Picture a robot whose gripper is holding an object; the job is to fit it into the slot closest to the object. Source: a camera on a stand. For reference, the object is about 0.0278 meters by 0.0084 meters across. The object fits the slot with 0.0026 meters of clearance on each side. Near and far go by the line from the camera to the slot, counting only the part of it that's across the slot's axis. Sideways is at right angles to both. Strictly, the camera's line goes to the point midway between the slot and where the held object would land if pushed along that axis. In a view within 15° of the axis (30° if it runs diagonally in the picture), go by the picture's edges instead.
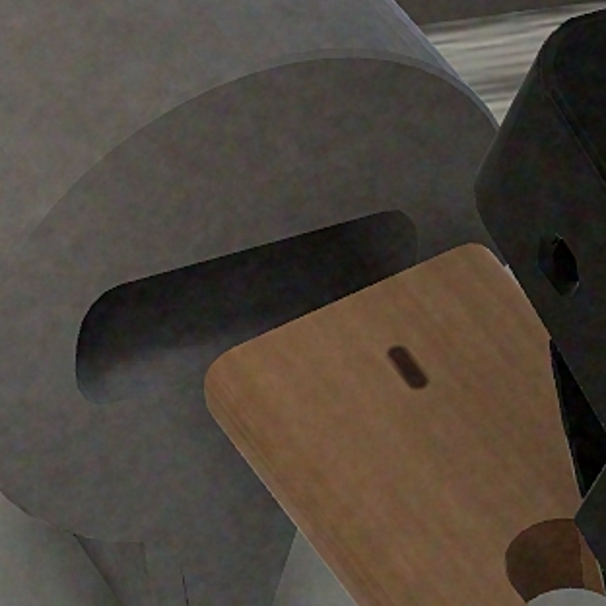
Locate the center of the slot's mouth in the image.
(247, 307)
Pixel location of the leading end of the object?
(350, 331)
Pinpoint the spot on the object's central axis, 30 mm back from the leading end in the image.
(533, 556)
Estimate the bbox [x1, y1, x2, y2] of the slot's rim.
[74, 211, 417, 403]
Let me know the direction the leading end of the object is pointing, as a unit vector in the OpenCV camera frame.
[-0.37, -0.55, 0.75]
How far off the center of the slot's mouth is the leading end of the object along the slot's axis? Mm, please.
9 mm
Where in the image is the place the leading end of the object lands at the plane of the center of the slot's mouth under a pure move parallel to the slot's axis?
(301, 270)
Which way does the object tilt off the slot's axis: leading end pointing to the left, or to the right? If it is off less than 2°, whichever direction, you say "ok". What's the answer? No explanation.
ok
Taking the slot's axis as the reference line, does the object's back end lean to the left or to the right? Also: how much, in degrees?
right, 1°
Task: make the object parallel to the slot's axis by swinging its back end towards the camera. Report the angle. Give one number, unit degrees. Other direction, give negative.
-1
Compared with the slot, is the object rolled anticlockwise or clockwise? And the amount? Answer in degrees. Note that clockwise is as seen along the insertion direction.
anticlockwise, 11°
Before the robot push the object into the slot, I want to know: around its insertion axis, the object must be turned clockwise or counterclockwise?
Clockwise
